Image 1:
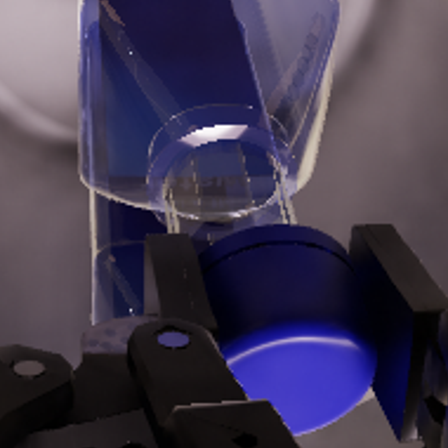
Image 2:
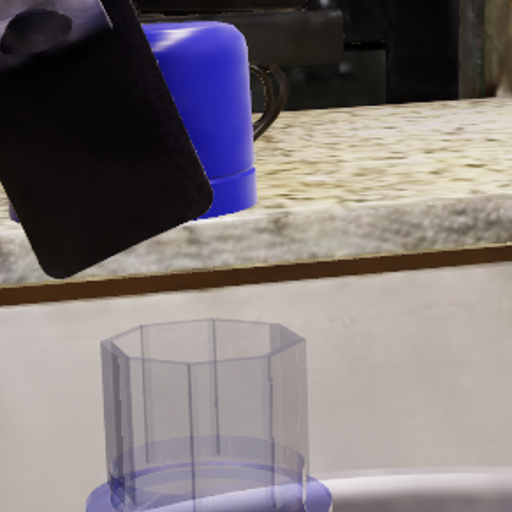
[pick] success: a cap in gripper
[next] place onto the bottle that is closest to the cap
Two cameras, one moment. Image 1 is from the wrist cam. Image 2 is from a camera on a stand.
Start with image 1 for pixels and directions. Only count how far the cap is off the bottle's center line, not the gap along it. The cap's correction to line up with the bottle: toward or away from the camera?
Away
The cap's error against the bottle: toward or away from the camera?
Toward
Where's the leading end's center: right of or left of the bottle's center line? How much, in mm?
right, 4 mm
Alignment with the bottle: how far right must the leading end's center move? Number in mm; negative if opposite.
-4
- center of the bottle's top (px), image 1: (236, 256)
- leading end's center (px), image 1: (267, 290)
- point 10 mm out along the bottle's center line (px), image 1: (243, 293)
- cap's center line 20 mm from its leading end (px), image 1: (285, 378)
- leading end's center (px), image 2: (133, 207)
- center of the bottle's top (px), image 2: (202, 340)
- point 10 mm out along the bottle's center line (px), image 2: (199, 263)
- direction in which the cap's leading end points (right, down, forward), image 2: [0.07, 0.98, 0.18]
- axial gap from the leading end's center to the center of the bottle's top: 17 mm
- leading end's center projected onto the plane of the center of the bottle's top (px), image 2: (138, 338)
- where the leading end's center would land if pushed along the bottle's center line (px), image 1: (253, 225)
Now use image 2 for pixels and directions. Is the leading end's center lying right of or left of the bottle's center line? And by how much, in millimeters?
left, 8 mm
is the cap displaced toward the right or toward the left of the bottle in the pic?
toward the left
